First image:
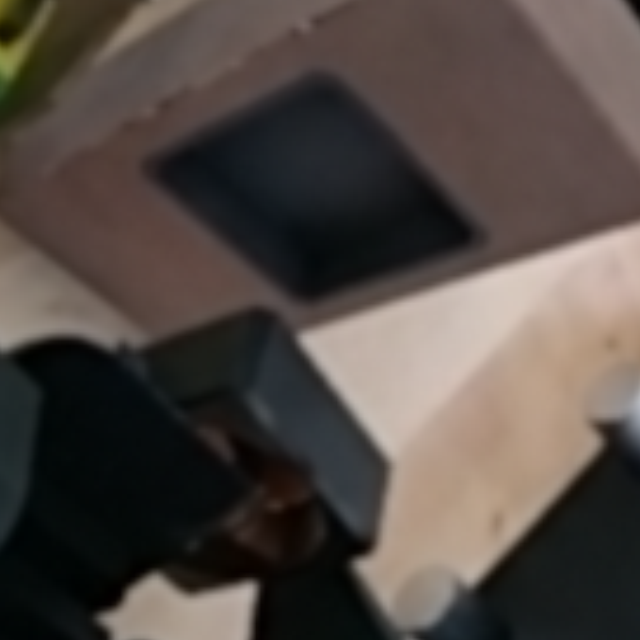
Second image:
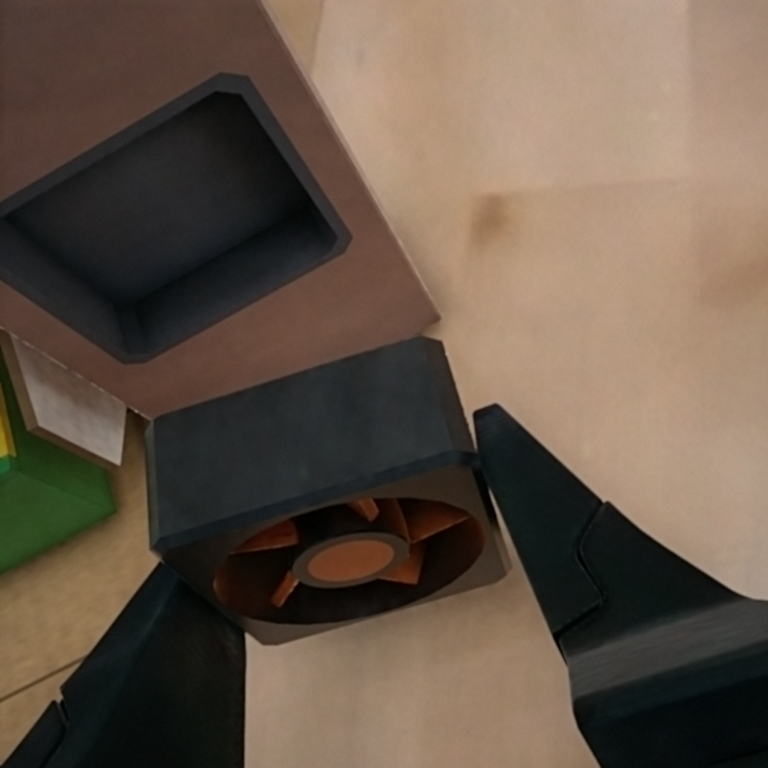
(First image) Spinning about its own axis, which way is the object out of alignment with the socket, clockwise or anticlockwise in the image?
It's out clockwise.
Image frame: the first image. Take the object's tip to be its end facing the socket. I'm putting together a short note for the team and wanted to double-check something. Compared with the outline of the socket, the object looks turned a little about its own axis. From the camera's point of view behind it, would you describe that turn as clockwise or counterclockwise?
Clockwise
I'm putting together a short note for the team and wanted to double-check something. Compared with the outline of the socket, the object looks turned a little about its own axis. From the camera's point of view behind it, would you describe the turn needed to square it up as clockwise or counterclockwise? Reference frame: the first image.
Counterclockwise
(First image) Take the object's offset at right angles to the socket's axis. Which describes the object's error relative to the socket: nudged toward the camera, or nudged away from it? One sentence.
It's nudged away from the camera.
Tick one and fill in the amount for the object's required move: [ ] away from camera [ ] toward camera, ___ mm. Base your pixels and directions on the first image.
Toward camera, 14.9 mm
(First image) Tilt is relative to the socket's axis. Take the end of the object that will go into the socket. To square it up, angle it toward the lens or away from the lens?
Toward the lens
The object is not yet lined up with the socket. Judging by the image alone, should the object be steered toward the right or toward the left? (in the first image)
Toward the right
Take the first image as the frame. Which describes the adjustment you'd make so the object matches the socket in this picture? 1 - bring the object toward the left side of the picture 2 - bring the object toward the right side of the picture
2
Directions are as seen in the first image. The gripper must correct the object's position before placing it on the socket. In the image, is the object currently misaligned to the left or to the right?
To the left
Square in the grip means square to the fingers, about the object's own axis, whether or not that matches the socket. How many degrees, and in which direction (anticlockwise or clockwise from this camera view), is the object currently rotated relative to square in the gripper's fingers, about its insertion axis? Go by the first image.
10°, clockwise
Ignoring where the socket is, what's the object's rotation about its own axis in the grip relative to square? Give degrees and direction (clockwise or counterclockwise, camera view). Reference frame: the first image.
10° clockwise
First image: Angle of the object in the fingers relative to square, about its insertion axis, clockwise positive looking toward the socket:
+10°
